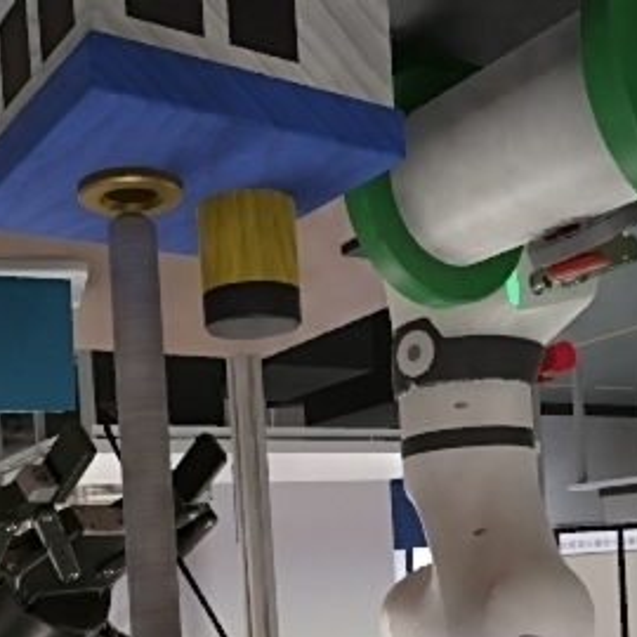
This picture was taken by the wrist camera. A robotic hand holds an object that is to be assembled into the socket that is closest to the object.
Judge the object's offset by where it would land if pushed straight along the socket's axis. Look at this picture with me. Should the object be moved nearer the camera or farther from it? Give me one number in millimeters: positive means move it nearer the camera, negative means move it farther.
+2.4 mm
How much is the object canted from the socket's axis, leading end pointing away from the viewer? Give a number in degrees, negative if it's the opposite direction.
7
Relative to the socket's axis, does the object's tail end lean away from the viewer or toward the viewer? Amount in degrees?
7° toward
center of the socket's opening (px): (131, 199)
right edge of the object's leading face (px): (153, 216)
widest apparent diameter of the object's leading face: 46 px
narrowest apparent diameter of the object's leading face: 21 px
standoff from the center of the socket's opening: 1.9 mm
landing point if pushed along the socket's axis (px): (130, 205)
